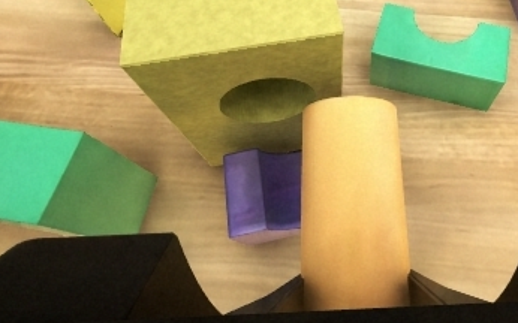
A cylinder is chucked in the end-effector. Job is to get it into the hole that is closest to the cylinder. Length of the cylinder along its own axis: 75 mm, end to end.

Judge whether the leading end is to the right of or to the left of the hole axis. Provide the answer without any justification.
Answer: Right

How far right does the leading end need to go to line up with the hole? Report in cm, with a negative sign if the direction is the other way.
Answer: -3.30

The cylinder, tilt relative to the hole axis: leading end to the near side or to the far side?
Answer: Near side

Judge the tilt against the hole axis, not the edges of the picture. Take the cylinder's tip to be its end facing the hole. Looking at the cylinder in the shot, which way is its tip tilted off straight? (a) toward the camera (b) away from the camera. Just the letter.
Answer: a

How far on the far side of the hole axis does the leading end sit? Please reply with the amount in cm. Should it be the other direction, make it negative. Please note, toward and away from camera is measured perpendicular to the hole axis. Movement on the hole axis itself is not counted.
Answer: -0.86

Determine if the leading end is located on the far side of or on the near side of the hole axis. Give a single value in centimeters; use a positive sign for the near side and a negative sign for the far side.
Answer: 0.86

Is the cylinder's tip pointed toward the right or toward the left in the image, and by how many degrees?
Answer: Toward the right, 10°

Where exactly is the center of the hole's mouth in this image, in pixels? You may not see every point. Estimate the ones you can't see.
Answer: (268, 102)

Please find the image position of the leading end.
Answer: (349, 110)

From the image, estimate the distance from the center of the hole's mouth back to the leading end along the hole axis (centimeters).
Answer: 1.43

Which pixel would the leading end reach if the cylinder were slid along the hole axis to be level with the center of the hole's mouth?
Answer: (342, 80)

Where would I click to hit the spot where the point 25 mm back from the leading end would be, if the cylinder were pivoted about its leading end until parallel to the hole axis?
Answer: (362, 169)
